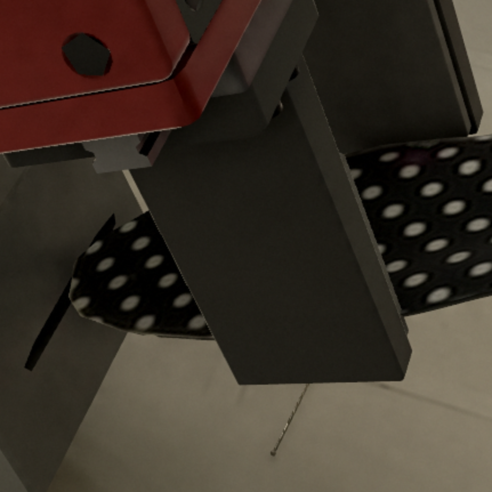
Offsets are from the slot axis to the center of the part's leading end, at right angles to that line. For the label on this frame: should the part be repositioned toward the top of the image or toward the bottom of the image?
Bottom
